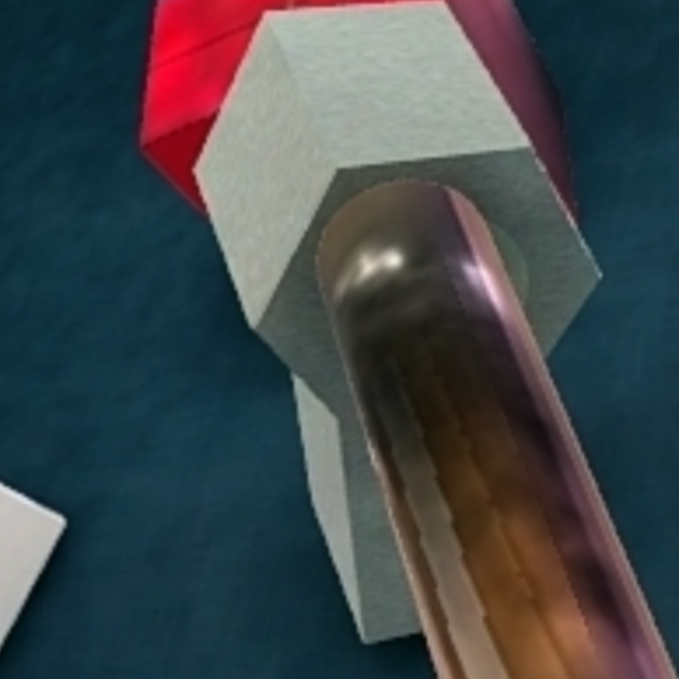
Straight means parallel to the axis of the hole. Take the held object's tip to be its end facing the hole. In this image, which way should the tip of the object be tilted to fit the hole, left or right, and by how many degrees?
Left, 4 degrees
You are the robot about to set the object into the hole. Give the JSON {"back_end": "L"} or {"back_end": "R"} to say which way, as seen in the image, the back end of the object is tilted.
{"back_end": "L"}
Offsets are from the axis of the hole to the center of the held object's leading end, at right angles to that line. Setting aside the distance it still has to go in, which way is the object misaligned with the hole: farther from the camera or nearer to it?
Nearer
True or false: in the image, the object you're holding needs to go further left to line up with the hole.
False
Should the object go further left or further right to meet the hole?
right
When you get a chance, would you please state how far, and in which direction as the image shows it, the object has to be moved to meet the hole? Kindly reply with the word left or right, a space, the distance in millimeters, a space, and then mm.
right 1 mm
